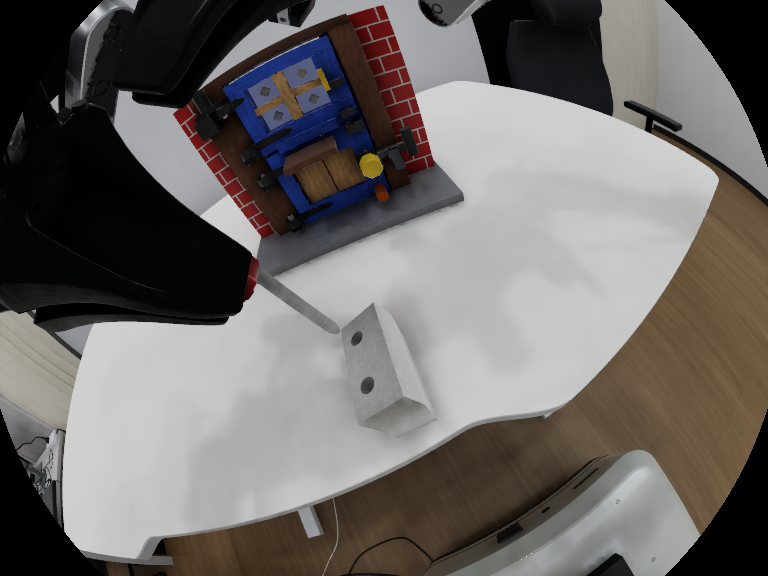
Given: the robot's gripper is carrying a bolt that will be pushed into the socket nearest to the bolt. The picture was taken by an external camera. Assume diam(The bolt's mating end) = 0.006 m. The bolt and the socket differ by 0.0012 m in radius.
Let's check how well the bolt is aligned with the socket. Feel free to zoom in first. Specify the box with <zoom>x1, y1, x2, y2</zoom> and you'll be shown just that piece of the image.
<zoom>280, 270, 380, 370</zoom>
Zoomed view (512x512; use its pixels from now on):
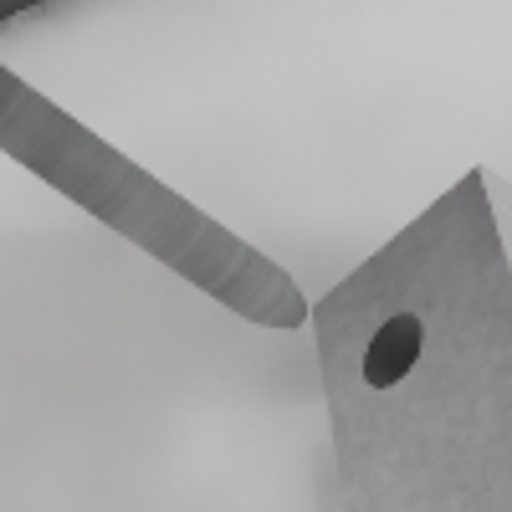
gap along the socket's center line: 0.0119 m
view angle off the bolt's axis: 62 deg
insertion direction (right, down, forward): [0.65, 0.52, 0.56]
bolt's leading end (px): (300, 317)
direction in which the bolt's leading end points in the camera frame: [0.66, 0.57, 0.49]
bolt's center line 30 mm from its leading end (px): (46, 140)
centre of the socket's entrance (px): (392, 350)
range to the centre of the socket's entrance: 14.3 cm
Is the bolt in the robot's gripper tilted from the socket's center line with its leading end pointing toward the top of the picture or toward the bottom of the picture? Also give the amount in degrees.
down, 3 deg
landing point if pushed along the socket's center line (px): (388, 369)
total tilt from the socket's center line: 5 deg
